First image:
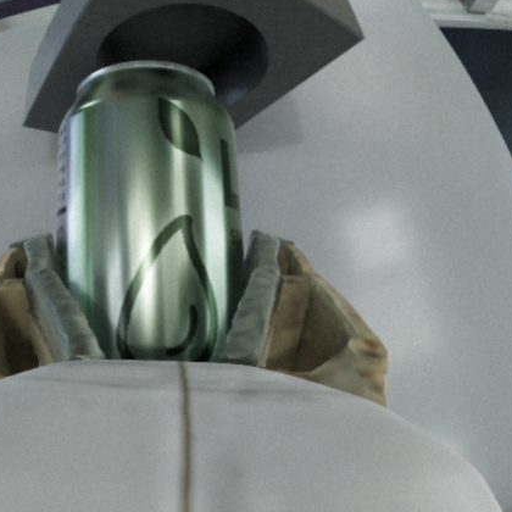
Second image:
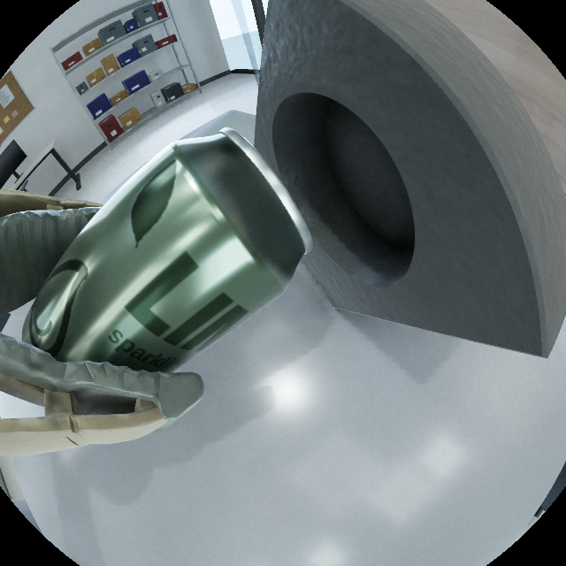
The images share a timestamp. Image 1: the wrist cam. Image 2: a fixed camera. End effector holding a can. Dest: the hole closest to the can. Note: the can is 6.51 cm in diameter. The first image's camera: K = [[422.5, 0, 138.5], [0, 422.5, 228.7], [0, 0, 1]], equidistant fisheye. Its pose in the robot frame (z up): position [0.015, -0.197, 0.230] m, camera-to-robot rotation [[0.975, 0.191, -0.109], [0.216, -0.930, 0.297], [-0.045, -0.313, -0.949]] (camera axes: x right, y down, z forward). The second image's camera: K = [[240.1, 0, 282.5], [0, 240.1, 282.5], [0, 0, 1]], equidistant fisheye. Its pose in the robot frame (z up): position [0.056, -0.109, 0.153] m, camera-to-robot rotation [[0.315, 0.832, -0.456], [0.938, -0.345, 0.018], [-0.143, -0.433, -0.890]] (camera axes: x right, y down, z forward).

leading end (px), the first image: [145, 95]
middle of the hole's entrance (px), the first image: [183, 67]
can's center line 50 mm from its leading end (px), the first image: [149, 222]
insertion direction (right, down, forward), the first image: [-0.02, -0.95, 0.31]
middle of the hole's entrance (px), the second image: [328, 197]
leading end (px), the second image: [267, 189]
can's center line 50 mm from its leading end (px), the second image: [158, 274]
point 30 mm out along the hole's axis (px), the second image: [250, 241]
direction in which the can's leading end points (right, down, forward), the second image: [0.81, -0.59, -0.02]
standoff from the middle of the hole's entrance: 15 mm
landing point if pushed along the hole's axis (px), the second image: [301, 172]
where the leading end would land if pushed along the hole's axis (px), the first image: [144, 67]
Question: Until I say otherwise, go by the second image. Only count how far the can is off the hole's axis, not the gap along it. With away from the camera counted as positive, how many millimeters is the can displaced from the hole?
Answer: 10 mm
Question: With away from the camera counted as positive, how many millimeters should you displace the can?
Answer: -10 mm
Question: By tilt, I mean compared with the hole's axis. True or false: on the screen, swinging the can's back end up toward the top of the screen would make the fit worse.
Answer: False
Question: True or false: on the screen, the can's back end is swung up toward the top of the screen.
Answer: False
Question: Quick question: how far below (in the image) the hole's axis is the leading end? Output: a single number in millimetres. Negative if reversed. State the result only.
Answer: -12
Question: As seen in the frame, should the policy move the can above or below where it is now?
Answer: Below
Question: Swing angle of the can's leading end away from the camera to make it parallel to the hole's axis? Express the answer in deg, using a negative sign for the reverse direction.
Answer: 6.7
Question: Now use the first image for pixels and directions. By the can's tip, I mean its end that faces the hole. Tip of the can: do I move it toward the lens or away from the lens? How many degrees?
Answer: Away from the lens, 9.0°
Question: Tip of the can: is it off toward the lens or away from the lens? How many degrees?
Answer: Toward the lens, 9.0°
